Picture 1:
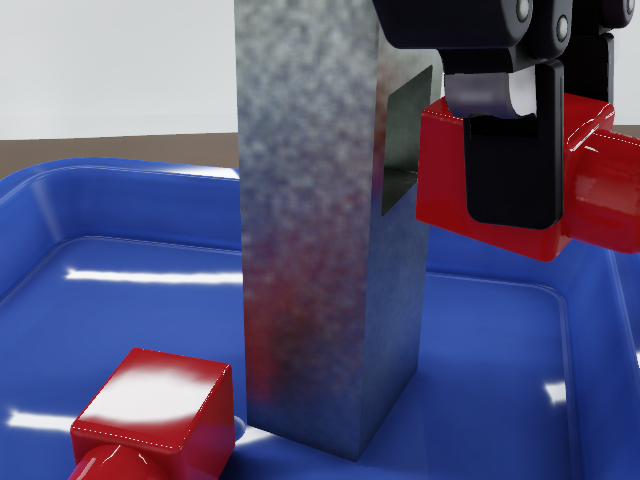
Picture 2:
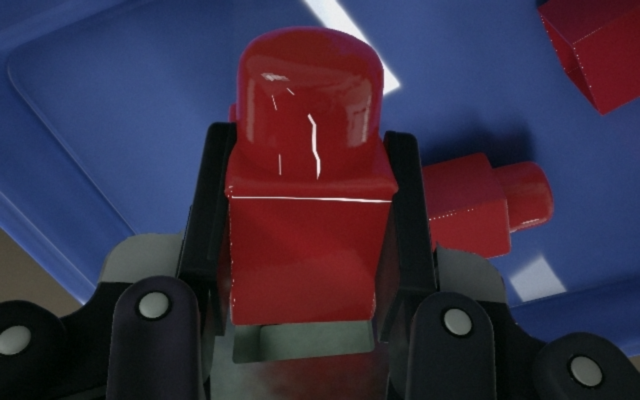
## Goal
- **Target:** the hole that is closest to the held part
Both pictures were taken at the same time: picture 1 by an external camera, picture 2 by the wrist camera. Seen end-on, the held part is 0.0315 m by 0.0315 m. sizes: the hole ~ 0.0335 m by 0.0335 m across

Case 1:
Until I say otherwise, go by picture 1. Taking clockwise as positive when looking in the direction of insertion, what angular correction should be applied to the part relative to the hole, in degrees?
3.9°
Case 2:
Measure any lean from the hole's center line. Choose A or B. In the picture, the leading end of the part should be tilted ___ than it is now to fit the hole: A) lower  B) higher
A
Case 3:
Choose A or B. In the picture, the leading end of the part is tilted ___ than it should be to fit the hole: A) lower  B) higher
B
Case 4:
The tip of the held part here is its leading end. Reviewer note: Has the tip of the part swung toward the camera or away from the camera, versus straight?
The tip has swung 8.7° away from the camera.
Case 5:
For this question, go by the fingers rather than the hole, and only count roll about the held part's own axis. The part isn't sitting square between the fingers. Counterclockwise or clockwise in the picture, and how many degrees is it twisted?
Counterclockwise, 5.6°
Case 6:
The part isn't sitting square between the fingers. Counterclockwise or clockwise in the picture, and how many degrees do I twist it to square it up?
Clockwise, 5.6°
